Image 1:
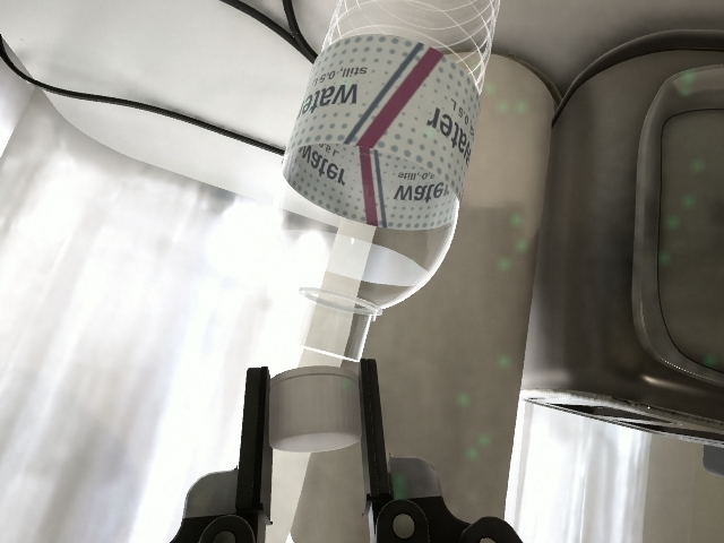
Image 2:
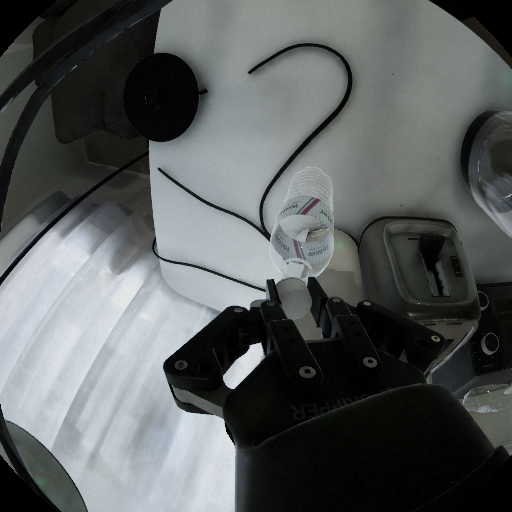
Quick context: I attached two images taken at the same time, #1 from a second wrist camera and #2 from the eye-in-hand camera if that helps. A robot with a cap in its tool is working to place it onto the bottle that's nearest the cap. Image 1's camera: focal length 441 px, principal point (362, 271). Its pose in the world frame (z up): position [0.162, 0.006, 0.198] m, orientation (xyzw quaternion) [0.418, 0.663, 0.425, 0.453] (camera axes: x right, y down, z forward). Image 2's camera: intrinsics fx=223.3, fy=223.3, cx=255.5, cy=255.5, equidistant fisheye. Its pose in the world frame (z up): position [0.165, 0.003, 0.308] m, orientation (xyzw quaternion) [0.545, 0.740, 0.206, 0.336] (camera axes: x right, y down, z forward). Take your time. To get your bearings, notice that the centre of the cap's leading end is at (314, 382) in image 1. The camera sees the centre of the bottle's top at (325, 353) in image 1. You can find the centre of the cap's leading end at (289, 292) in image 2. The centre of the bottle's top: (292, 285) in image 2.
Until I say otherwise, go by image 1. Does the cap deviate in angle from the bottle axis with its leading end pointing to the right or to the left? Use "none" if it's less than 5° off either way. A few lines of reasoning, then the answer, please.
Leading end at (314, 382)
10 mm back along its center line: (315, 414)
If it were straight, that would be at (305, 414)
The difference has a component of 9.4 px to the right
At about 3.31 px/mm, that's 9.4 / 3.31 = 2.8 mm
Its tail end leans asin(2.8 / 10) = 16° that way, so its leading end points to the left
So: Left
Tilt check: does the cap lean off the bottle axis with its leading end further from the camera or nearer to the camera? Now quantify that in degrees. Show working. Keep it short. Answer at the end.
If it were straight, the cap would be seen about 92° from end-on
It's seen about 71° from end-on
Its tail end leans 92 - 71 = 21° nearer to the camera, so its leading end points further from the camera
So: 21° further
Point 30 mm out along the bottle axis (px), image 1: (300, 449)
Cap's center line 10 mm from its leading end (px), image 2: (292, 299)
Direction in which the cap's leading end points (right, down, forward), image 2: [-0.04, -0.40, 0.91]
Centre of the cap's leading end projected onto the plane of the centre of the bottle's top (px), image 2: (291, 283)
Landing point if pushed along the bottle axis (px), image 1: (322, 352)
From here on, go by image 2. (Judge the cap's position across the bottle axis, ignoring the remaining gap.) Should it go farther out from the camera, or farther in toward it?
Farther out from the camera, 2.8 mm.
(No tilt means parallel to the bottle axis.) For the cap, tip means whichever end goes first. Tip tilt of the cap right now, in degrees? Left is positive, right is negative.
+17°
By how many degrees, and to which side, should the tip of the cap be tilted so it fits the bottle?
17° to the right
